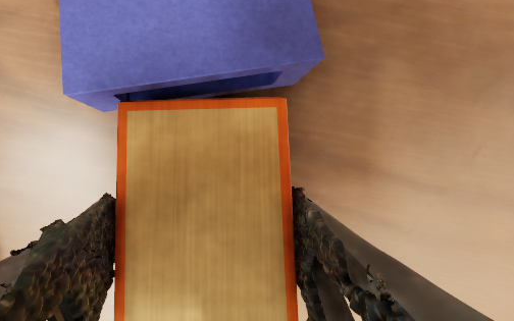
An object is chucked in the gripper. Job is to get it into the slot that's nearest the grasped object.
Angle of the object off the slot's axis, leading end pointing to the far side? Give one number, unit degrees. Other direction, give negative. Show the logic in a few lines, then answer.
Leading end at [202, 101]
50 mm back along its center line: [204, 230]
If it were straight, that would be at [221, 232]
The difference has a component of 2.9 px to the far side
At about 0.81 px/mm, that's 2.9 / 0.81 = 3.6 mm
Its tail end leans asin(3.6 / 50) = 4° that way, so its leading end points to the near side
Final answer: -4
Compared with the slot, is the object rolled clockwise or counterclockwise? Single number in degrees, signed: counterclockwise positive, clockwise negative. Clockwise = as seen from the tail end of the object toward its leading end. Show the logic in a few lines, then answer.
Across its leading end, its midline runs from [124, 103] to [281, 99]
Matched to the slot, that would run from [123, 103] to [280, 100]
So it's rolled about 2° counterclockwise
Final answer: +2
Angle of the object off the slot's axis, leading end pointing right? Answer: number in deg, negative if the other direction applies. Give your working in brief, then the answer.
Leading end at [202, 101]
50 mm back along its center line: [204, 230]
If it were straight, that would be at [221, 232]
The difference has a component of 17.0 px left
At about 2.66 px/mm, that's 17.0 / 2.66 = 6.4 mm
Its tail end leans asin(6.4 / 50) = 7° that way, so its leading end points right
Final answer: +7
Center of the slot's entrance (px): [200, 89]
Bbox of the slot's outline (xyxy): [112, 70, 284, 105]
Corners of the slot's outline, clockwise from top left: [112, 94], [284, 70], [272, 84], [128, 105]
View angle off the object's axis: 80 degrees
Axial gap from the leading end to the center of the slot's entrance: 5.4 mm
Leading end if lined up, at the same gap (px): [202, 101]
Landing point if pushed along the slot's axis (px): [200, 89]
